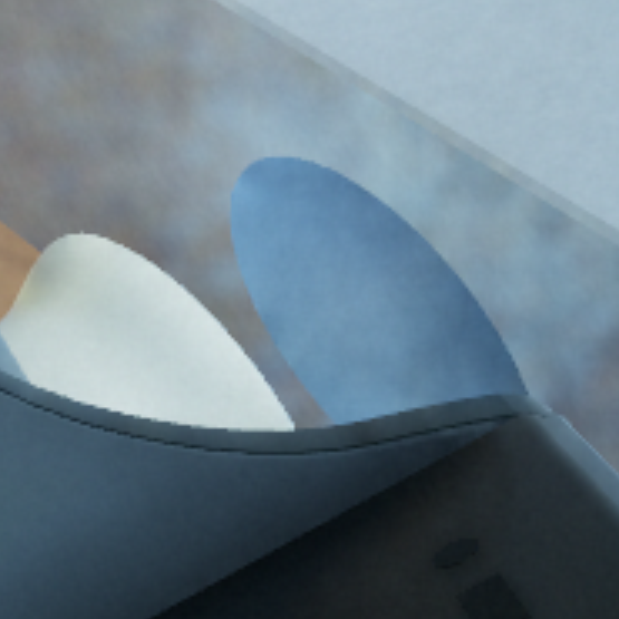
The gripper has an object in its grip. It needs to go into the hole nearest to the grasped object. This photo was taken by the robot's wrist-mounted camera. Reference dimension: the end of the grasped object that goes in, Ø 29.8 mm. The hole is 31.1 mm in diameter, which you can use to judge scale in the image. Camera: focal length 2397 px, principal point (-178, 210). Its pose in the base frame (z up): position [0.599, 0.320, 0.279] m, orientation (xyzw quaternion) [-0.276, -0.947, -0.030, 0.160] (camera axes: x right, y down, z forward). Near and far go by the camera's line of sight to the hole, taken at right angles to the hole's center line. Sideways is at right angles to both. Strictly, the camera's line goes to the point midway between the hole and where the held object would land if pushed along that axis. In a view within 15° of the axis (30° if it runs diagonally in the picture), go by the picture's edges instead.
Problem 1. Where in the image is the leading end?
(181, 406)
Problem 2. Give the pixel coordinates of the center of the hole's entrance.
(377, 339)
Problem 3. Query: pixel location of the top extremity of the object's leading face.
(53, 243)
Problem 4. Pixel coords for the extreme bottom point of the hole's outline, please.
(514, 514)
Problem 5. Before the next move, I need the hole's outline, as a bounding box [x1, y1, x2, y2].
[230, 156, 542, 518]
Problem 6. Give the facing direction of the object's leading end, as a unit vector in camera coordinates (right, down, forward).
[0.79, -0.54, 0.30]
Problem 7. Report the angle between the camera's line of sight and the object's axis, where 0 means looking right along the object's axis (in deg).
68
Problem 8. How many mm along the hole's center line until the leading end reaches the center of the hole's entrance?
14.3 mm
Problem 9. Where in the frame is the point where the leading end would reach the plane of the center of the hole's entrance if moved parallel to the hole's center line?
(328, 298)
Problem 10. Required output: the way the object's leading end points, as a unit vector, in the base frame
[-1.00, -0.01, -0.02]
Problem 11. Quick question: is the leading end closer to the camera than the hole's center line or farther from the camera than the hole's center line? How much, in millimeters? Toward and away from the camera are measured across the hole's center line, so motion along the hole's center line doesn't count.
2.3 mm farther
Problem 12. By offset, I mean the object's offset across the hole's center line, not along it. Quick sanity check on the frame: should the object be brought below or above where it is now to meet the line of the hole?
Below
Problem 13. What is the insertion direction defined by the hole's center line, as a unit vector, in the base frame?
[-1.00, 0.00, 0.00]
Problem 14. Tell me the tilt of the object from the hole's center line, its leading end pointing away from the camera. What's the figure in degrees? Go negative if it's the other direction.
1
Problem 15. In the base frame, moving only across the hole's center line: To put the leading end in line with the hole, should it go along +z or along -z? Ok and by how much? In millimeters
3.6 mm +z
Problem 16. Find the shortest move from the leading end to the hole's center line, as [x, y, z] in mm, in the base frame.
[0.0, 3.5, 3.6]
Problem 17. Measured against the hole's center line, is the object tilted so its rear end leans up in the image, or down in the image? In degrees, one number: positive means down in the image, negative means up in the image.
1
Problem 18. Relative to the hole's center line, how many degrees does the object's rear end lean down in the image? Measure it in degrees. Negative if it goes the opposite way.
1
